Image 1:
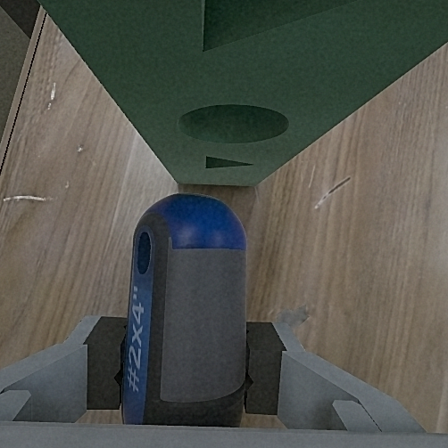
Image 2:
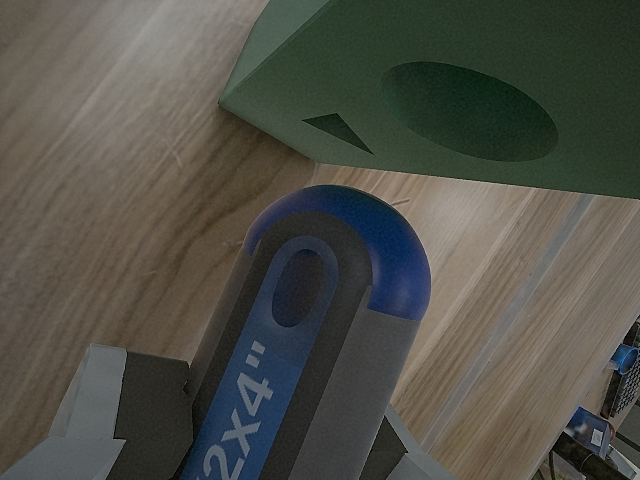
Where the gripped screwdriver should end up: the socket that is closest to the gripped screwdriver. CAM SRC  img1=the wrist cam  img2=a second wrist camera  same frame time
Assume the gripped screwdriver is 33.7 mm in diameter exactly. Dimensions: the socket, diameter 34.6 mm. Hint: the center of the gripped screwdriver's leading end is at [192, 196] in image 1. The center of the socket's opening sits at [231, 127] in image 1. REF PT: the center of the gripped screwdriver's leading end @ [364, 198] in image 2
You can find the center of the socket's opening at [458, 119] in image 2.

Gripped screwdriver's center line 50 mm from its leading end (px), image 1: [184, 371]
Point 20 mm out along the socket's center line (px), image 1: [229, 190]
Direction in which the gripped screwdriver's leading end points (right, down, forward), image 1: [0.04, -0.98, 0.18]
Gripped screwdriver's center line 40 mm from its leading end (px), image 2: [278, 405]
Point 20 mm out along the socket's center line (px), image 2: [411, 212]
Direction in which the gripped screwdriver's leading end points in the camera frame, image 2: [0.39, -0.92, 0.04]
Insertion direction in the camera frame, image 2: [0.44, -0.90, -0.05]
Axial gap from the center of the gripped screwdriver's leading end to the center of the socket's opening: 22.3 mm
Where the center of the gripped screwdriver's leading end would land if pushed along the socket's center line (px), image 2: [420, 85]
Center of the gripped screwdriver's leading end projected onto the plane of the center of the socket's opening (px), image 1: [195, 126]

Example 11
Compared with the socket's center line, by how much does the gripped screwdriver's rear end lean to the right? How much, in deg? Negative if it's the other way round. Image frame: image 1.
1

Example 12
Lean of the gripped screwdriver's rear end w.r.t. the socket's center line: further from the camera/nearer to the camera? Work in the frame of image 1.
Nearer

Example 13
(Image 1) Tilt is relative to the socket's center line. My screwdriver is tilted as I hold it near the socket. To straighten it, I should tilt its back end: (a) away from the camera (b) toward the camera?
a

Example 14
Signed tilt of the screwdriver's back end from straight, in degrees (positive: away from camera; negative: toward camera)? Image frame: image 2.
-5°

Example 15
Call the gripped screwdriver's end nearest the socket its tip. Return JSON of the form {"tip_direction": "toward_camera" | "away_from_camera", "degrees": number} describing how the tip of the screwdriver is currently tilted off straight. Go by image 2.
{"tip_direction": "away_from_camera", "degrees": 5}
